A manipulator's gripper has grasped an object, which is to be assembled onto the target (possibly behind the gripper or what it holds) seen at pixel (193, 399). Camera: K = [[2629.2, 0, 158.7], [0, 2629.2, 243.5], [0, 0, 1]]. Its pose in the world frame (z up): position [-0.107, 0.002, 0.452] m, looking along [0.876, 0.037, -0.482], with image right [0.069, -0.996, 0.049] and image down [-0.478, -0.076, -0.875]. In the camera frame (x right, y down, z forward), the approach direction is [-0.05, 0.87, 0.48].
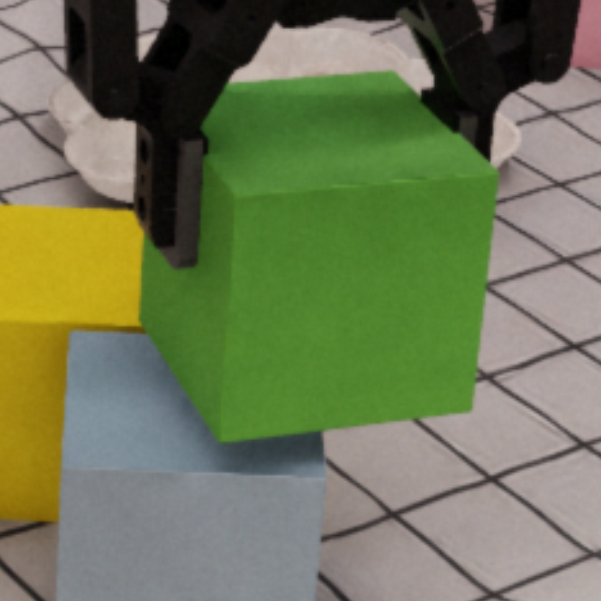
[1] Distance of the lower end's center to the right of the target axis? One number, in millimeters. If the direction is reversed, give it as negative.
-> 28
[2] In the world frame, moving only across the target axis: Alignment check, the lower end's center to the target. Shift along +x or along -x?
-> -x
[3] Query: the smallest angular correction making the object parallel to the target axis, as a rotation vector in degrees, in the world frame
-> [0, -3, 0]
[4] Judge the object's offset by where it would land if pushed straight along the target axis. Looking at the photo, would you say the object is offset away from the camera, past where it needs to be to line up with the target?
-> Yes
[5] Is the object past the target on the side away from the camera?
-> Yes
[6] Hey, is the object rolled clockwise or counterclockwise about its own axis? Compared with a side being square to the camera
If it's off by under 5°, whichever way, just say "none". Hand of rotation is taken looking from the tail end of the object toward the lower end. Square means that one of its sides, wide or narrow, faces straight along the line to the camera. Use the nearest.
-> Counterclockwise
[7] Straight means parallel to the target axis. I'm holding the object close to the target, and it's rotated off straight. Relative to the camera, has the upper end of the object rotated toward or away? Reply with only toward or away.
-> away
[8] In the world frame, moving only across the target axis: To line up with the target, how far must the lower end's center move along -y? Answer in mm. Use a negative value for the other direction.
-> -28
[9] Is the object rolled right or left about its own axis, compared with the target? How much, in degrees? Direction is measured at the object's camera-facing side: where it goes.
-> 18° right
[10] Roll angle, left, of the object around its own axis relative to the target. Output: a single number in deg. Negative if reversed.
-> -18
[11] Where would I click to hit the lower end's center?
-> (300, 367)
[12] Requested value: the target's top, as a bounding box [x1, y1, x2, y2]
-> [59, 328, 328, 478]
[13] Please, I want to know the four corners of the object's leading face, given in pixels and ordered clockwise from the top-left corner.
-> (136, 322), (373, 297), (473, 414), (219, 445)
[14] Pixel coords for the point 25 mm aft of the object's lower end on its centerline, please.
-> (307, 285)
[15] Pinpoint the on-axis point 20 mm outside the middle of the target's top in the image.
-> (197, 336)
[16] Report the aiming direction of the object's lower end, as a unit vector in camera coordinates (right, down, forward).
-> [-0.05, 0.90, 0.43]
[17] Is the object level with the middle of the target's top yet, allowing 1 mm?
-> No
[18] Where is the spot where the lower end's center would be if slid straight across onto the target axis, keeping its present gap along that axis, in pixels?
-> (194, 373)
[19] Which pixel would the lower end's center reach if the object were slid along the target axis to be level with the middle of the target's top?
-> (298, 393)
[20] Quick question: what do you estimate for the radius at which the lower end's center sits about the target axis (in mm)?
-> 29
